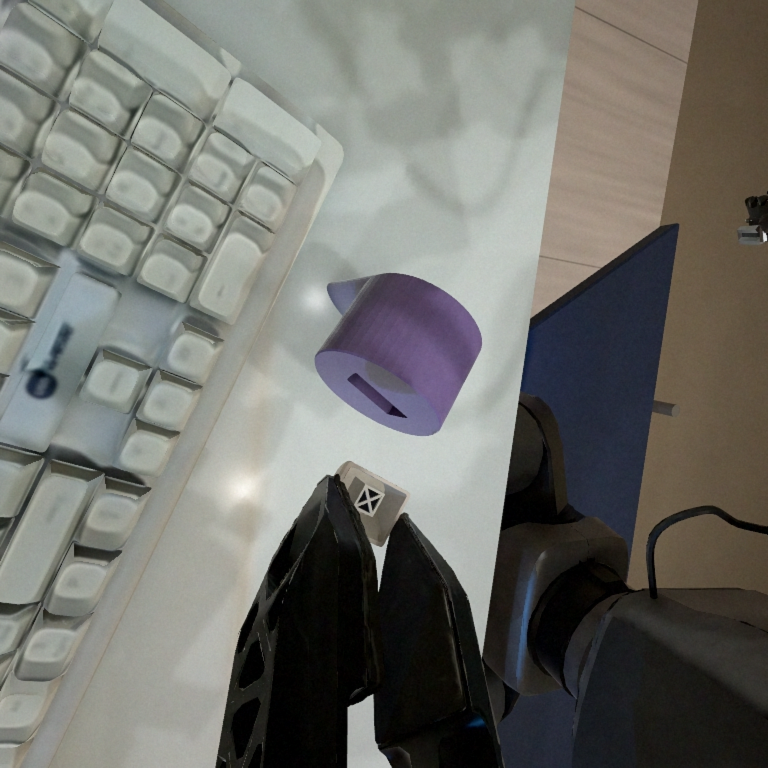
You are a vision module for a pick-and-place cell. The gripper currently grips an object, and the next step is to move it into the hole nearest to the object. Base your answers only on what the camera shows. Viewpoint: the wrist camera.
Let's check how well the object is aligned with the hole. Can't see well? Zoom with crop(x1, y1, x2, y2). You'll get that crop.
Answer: crop(280, 310, 520, 550)
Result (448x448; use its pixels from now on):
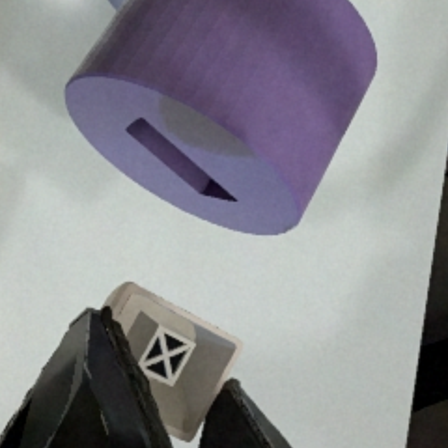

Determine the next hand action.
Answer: Swing the object's tail end 14° toward the viewer, pivoting on its leading end. Move the object 12.0 mm to the left and 6.8 mm away from the viewer. Then guide it straight in.

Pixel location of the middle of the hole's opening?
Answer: x=177, y=162

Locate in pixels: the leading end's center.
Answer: x=178, y=305

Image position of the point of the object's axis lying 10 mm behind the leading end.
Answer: x=146, y=362

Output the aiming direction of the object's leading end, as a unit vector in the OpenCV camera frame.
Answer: [0.48, -0.86, 0.14]

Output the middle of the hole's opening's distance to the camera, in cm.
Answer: 14.7 cm

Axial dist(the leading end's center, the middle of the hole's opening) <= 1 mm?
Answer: No

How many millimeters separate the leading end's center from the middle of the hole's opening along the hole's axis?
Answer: 23.3 mm

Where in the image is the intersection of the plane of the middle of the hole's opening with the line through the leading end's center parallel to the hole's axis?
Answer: x=245, y=184

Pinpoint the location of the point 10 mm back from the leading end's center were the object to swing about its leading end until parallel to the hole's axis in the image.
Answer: x=146, y=362

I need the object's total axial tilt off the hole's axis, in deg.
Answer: 14
